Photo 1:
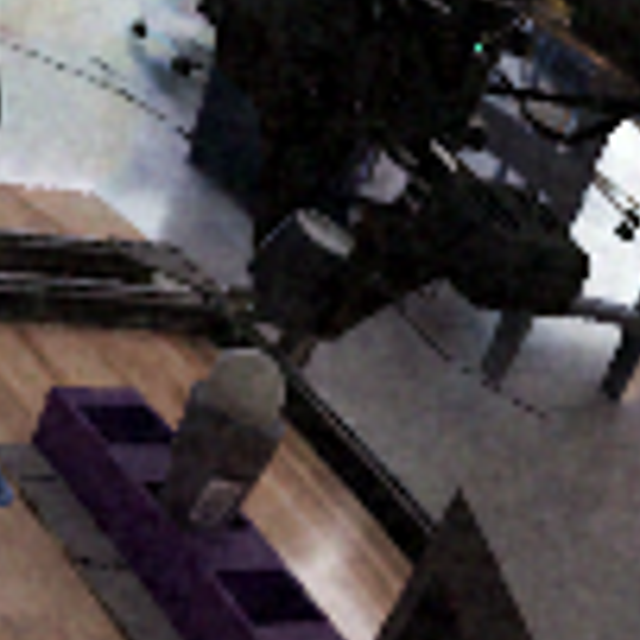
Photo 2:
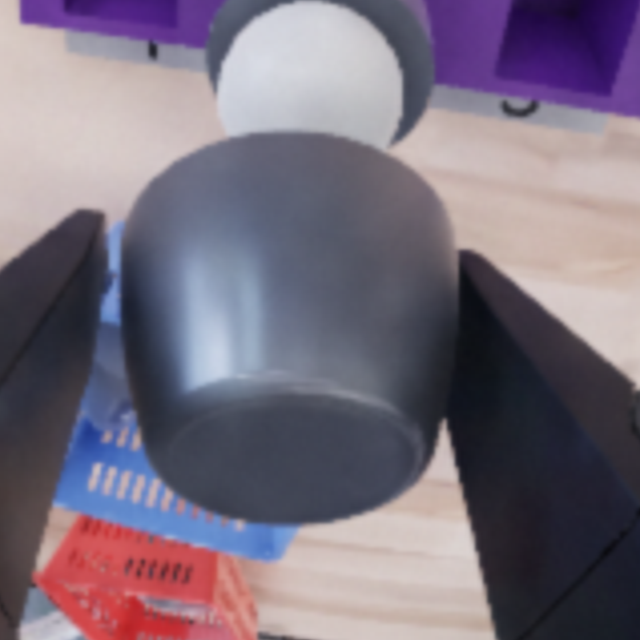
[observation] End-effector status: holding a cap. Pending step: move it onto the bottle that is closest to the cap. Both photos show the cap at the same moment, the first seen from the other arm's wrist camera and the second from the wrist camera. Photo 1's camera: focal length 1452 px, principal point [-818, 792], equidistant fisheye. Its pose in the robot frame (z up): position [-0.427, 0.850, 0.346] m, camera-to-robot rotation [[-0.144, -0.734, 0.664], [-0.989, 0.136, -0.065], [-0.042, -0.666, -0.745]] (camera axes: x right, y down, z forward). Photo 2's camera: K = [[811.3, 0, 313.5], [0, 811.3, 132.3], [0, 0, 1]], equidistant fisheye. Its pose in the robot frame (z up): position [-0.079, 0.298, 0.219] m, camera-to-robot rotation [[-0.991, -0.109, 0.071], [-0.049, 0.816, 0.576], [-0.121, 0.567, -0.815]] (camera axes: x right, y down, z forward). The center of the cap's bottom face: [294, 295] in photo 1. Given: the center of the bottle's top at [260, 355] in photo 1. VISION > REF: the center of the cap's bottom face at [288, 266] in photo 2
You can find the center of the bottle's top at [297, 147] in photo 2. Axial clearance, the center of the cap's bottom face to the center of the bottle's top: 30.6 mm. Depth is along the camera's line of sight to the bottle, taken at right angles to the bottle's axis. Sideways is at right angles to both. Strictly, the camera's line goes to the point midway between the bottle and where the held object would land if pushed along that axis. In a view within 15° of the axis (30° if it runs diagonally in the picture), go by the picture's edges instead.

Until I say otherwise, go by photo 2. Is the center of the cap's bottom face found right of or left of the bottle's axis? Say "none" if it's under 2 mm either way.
right

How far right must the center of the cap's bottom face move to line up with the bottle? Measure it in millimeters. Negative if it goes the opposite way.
-2.6

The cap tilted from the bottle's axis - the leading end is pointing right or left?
left

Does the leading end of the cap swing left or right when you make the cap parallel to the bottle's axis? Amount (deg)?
right, 9 degrees

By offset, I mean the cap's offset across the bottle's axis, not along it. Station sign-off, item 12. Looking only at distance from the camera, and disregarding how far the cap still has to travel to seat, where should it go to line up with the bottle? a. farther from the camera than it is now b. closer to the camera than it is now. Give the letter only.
a

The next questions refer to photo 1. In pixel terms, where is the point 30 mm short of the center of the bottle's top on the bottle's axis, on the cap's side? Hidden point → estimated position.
[285, 291]

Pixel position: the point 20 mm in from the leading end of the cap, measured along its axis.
[316, 255]

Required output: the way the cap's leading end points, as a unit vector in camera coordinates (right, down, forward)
[0.02, 0.55, 0.84]

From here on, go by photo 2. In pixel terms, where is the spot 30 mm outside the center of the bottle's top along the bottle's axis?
[266, 275]

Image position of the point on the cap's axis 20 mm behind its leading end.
[290, 386]

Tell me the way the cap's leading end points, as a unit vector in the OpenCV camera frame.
[-0.03, -0.58, 0.81]

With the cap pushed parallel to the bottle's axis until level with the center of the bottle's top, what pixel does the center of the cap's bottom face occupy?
[315, 135]

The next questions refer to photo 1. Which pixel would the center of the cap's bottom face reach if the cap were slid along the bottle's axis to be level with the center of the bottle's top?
[269, 359]
